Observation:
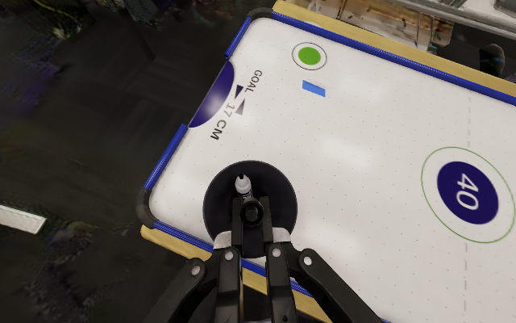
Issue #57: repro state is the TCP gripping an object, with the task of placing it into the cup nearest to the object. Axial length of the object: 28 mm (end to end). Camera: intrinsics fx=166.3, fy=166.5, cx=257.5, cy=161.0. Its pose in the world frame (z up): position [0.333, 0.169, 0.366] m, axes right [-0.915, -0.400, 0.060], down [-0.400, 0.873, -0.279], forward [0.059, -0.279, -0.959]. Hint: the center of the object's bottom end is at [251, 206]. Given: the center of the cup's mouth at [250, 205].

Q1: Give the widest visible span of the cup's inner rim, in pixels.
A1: 95 px

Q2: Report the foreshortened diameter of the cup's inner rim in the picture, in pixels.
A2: 91 px

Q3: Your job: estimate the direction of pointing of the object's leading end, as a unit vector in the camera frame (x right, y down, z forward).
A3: [-0.06, 0.03, 1.00]

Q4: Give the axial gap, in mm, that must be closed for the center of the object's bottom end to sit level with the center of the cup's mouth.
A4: Can't tell exactly when looking along the axis: roughly 4 to 21 mm. A look from the side would settle it.

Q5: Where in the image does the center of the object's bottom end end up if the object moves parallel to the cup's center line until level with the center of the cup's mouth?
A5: [250, 206]

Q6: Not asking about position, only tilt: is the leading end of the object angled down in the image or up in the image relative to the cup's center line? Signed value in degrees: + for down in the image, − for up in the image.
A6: -15

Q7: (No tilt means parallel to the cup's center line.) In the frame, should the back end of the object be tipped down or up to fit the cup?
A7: up

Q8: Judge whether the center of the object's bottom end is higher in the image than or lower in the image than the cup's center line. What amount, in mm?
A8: Lower, 0.8 mm

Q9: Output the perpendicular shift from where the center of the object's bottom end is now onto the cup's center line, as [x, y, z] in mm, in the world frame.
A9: [0.3, -0.8, 0.0]

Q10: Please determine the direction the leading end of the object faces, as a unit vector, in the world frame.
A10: [0.10, -0.23, -0.97]

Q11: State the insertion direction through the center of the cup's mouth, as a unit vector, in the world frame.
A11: [0.00, 0.00, -1.00]

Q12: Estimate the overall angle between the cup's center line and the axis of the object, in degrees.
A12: 15 degrees
